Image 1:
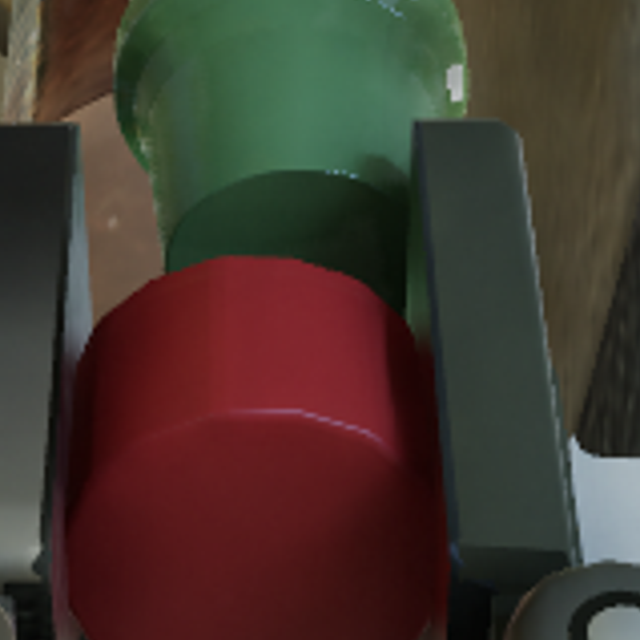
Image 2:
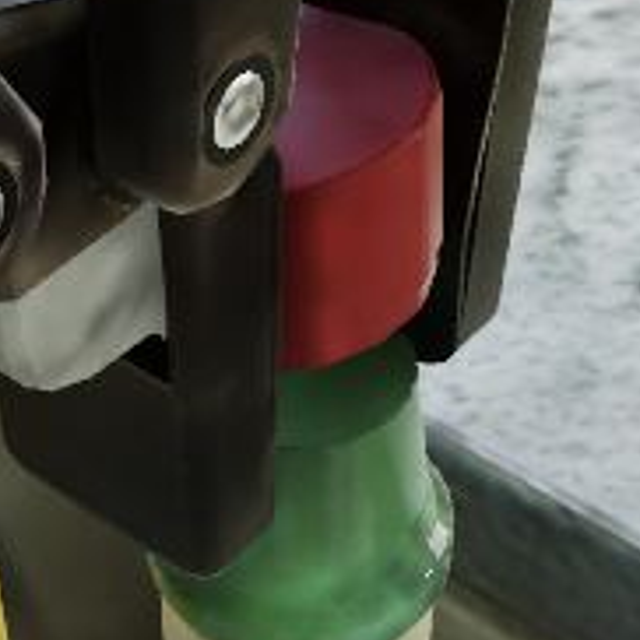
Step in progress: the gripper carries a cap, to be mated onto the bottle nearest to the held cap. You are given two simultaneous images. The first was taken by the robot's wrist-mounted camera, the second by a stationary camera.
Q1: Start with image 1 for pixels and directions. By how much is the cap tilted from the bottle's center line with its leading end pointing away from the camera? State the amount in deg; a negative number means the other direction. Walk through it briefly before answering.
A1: If it were straight, the cap would be seen about 46° from end-on
It's seen about 41° from end-on
Its rear end leans 46 - 41 = 5° toward the camera, so its leading end points away from the camera
So: 5

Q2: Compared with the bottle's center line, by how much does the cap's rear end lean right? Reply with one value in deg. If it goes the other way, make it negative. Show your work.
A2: Leading end at [249, 401]
10 mm back along its center line: [253, 512]
If it were straight, that would be at [251, 523]
The difference has a component of 1.6 px right
At about 16.78 px/mm, that's 1.6 / 16.78 = 0.1 mm
Its rear end leans asin(0.1 / 10) = 1° that way, so its leading end points left
So: 1
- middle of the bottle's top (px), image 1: [296, 269]
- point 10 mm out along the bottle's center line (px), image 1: [301, 378]
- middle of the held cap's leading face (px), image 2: [267, 267]
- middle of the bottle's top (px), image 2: [298, 364]
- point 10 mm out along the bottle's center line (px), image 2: [300, 268]
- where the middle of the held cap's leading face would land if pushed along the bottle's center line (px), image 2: [266, 386]
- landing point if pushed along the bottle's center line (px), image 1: [246, 265]
